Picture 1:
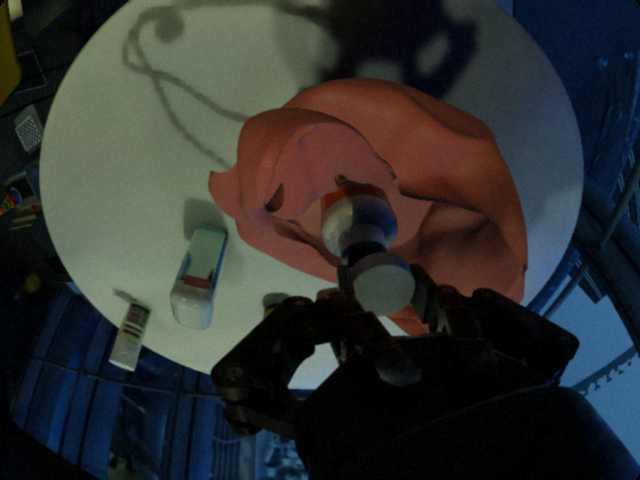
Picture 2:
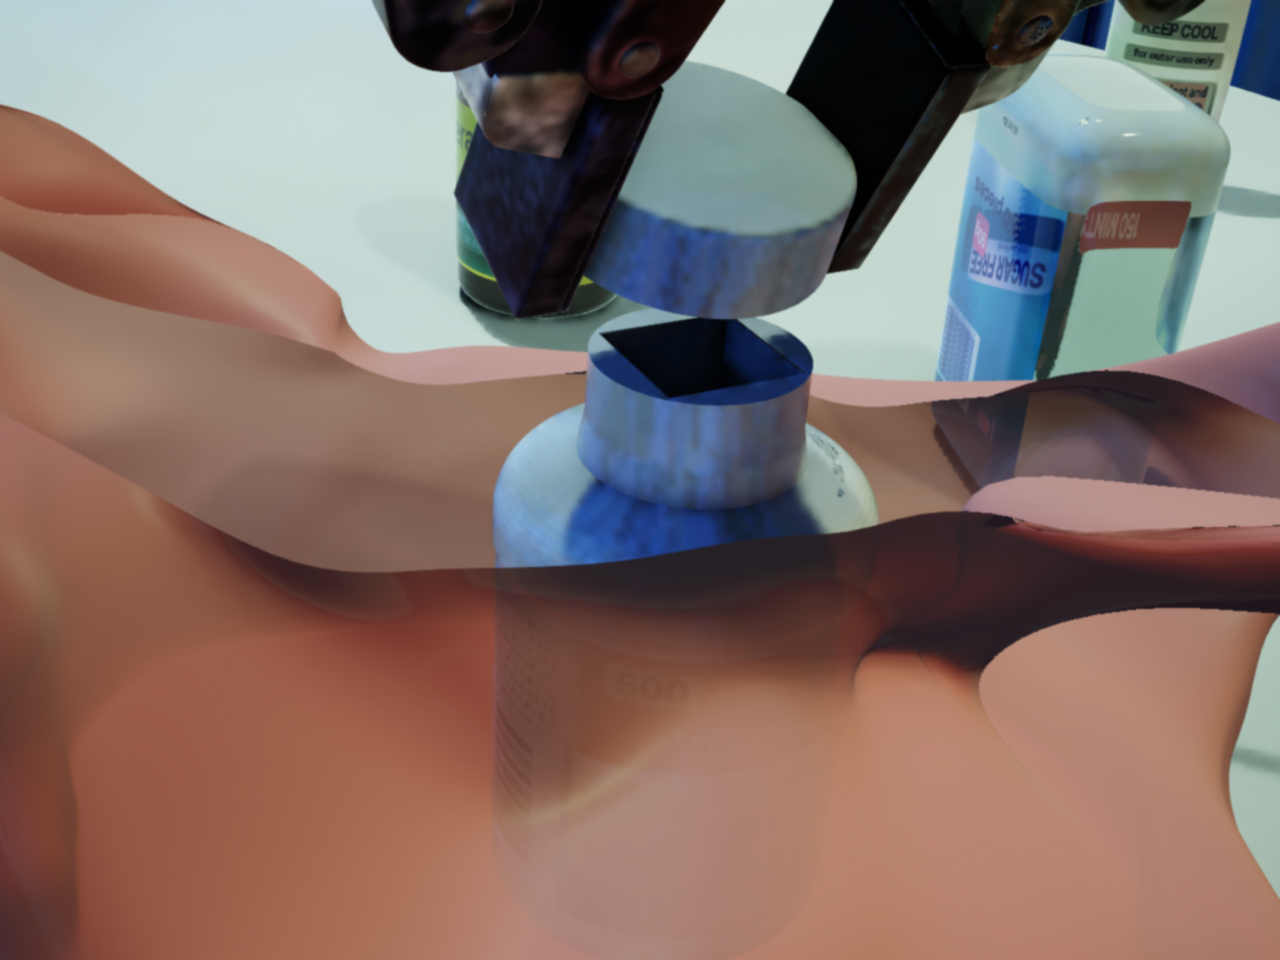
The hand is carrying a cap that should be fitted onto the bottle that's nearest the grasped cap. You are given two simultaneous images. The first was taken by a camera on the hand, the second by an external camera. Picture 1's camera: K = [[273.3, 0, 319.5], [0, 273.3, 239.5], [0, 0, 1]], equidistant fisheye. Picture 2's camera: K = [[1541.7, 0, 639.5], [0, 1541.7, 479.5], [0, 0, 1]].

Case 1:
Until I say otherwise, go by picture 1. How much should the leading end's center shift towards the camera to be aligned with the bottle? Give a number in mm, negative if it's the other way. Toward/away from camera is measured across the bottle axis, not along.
-0.5
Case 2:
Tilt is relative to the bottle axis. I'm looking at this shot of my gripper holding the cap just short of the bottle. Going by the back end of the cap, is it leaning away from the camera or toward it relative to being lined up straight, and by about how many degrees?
Toward the camera, 15°
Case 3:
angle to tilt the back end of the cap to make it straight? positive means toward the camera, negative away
-15°
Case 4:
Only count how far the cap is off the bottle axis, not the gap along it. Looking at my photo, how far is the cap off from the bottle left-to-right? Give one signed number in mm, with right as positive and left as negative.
+6.5 mm
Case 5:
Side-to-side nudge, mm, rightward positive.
-6.5 mm
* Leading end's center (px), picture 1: [379, 280]
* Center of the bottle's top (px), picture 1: [364, 257]
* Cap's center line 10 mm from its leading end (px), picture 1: [382, 290]
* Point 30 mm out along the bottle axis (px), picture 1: [371, 295]
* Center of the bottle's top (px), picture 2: [700, 352]
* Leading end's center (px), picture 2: [681, 221]
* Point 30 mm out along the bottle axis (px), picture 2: [719, 140]
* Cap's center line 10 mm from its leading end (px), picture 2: [699, 154]
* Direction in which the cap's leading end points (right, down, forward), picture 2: [-0.22, 0.71, 0.67]
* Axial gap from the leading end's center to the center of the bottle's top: 20.7 mm
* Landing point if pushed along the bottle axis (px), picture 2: [669, 366]
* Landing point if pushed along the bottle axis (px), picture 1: [373, 254]
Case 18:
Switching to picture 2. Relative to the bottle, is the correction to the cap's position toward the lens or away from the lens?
Away from the lens
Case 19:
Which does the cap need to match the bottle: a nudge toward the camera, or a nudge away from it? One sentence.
It needs a nudge away from the camera.
